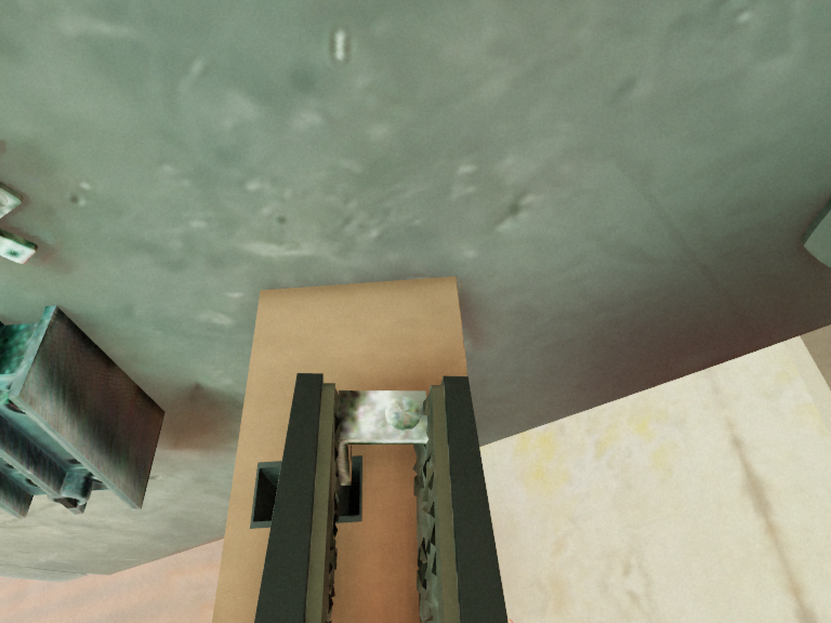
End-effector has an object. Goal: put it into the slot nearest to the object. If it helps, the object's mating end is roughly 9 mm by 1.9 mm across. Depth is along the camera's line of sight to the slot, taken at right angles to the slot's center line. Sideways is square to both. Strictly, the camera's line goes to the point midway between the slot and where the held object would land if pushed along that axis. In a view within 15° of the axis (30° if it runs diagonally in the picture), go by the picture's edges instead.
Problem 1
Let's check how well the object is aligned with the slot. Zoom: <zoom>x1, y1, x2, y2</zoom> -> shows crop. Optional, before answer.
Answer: <zoom>280, 380, 450, 550</zoom>
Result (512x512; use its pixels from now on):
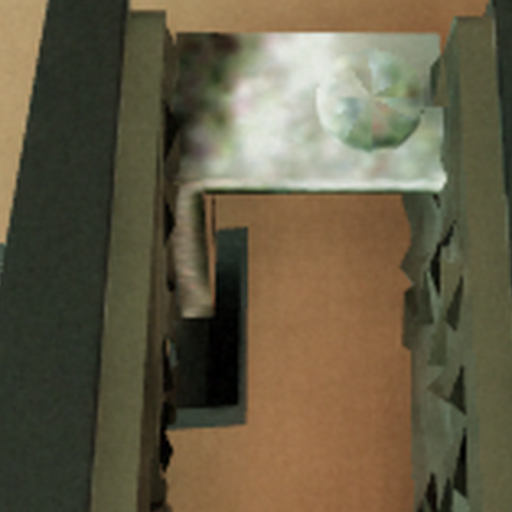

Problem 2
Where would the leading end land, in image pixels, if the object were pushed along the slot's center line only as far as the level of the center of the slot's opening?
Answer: (232, 325)

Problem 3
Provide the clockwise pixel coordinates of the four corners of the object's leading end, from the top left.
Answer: (189, 191), (218, 191), (213, 324), (182, 324)

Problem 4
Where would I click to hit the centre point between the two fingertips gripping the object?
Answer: (300, 102)

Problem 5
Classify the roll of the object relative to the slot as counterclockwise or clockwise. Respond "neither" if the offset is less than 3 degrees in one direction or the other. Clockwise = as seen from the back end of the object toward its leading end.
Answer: neither

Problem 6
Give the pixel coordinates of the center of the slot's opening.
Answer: (208, 325)

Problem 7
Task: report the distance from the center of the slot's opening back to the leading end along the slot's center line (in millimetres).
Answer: 14.3

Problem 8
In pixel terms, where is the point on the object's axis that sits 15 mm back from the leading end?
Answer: (193, 159)

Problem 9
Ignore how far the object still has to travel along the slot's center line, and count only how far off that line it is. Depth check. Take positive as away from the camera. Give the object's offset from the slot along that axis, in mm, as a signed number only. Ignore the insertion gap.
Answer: -0.8

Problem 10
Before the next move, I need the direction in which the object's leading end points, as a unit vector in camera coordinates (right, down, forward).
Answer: [-0.07, 0.60, 0.80]

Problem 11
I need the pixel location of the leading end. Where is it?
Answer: (201, 256)
